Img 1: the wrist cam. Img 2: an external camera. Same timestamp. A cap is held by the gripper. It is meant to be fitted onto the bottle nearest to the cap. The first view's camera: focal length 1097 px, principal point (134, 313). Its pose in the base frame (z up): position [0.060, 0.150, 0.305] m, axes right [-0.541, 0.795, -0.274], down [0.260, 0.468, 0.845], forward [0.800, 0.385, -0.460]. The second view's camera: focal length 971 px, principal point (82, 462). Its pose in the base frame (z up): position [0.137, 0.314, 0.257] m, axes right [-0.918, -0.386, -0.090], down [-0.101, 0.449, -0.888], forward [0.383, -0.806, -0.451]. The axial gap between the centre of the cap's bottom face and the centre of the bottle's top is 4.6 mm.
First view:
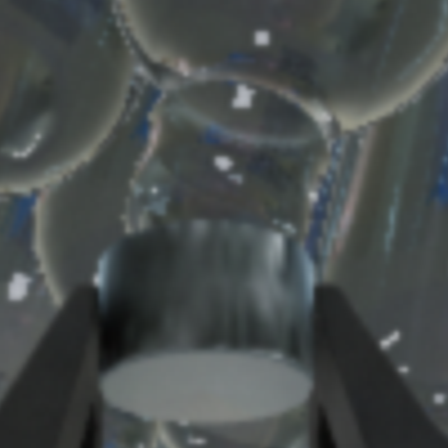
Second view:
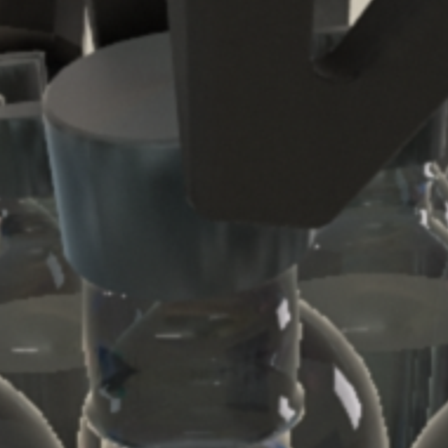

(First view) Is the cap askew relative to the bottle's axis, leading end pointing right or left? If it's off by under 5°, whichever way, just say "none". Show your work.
Leading end at (204, 269)
10 mm back along its center line: (205, 339)
If it were straight, that would be at (185, 334)
The difference has a component of 20.5 px right
At about 7.78 px/mm, that's 20.5 / 7.78 = 2.6 mm
Its rear end leans asin(2.6 / 10) = 15° that way, so its leading end points left
Answer: Left

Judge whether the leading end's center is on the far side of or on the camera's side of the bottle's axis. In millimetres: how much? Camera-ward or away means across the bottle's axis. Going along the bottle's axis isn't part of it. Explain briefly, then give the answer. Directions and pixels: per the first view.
The first view: leading end at (204, 269), bottle at (209, 241)
The second view: leading end at (187, 230), bottle at (187, 269)
Let g be the gap along the axis, d the offset away from the first view's camera, and s the offset to the right in the first view
s ≈ 0.5 mm
In the first view it looks 3.8 mm out along the axis: 0.85 g + 0.53 d = 3.8
In the second view it looks 0.2 mm across the axis (right is positive): -0.98 d + 0.19 s = 0.2
Solving: g = 4.5 mm, d = -0.1 mm
Answer: Camera's side, 0.1 mm

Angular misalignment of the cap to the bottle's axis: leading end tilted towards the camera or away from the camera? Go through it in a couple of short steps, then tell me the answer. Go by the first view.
If it were straight, the cap would be seen about 59° from end-on
It's seen about 64° from end-on
Its rear end leans 64 - 59 = 5° away from the camera, so its leading end points towards the camera
Answer: Towards
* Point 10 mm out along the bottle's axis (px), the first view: (190, 303)
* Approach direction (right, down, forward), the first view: [0.27, -0.84, 0.46]
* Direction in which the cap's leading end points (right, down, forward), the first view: [0.02, -0.92, 0.40]
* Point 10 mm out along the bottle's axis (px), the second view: (184, 179)
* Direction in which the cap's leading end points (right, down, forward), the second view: [0.13, 0.73, 0.67]
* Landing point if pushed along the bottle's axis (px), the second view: (189, 270)
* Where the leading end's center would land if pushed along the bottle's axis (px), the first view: (213, 241)
